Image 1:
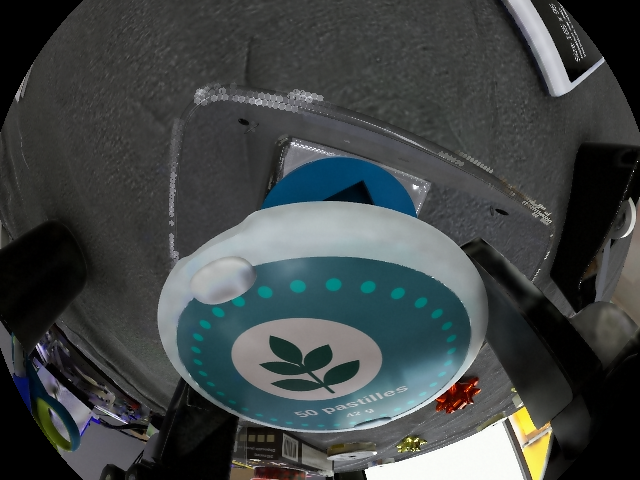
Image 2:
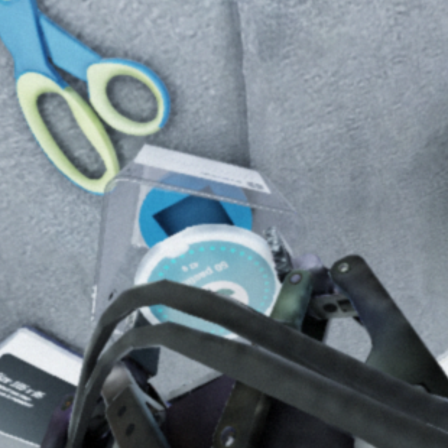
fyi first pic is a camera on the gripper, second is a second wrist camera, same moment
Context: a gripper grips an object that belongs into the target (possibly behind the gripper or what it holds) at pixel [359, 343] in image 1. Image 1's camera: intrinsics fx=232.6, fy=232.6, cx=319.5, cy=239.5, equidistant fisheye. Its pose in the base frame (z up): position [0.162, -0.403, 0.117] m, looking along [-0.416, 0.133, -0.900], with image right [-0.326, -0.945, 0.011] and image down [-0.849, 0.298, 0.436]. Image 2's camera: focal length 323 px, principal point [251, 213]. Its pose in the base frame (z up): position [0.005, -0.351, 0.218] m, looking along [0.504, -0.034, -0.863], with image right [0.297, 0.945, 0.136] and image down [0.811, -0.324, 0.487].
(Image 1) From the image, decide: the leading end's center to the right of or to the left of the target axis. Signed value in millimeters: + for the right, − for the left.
-9.2

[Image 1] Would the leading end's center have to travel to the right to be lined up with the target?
Yes

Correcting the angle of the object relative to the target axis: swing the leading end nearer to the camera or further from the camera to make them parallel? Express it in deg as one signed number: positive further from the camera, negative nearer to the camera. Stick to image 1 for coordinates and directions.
0

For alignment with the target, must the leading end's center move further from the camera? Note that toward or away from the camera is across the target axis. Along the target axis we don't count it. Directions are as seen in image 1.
Yes

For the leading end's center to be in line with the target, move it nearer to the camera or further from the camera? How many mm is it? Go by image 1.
2.5 mm further
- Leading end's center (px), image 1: [324, 367]
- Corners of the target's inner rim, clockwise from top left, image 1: [190, 94], [556, 231], [412, 410], [196, 384]
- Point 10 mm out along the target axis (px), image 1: [364, 375]
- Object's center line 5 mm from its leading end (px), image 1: [324, 385]
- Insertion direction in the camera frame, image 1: [-0.01, -0.44, 0.90]
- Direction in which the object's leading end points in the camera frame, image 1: [-0.01, -0.43, 0.90]
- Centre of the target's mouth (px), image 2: [194, 275]
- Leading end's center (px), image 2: [212, 286]
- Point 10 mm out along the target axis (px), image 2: [193, 288]
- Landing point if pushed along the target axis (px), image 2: [211, 276]
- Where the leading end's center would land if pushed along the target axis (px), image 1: [323, 341]

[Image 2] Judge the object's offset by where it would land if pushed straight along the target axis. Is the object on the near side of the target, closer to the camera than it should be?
No

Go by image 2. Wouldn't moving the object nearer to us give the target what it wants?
Yes
